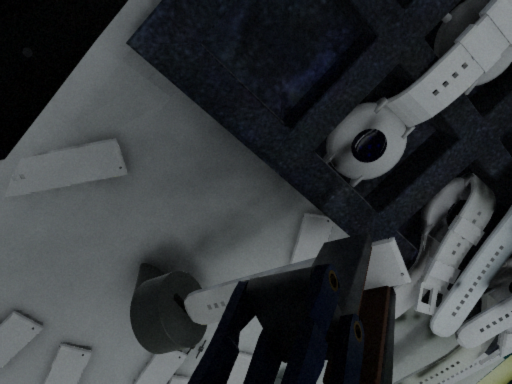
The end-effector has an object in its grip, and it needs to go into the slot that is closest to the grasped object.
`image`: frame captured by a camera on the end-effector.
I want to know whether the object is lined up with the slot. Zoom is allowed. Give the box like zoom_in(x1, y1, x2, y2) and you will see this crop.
zoom_in(150, 260, 260, 370)
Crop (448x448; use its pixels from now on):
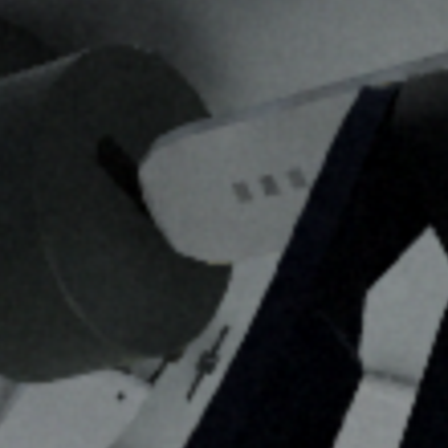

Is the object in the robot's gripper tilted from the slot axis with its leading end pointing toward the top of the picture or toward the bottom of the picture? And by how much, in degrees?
Up, 2 degrees

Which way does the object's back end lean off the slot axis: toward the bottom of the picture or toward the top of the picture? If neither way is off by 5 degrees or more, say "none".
none

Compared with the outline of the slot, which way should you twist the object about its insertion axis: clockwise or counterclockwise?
Twist it counterclockwise.

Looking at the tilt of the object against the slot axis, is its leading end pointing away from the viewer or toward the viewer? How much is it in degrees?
0 degrees

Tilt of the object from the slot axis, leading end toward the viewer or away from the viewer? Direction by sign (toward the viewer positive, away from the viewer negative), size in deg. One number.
0

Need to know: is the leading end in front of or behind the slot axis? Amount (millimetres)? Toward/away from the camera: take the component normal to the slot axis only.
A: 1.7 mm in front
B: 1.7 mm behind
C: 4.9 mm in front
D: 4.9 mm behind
C

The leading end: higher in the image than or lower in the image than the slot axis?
Lower

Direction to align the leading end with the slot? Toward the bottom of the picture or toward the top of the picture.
Up
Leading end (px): (151, 208)
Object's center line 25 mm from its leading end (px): (298, 173)
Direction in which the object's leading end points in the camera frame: [-0.85, 0.32, 0.42]
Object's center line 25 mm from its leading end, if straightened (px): (297, 168)
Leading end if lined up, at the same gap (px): (169, 186)
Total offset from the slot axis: 5.4 mm
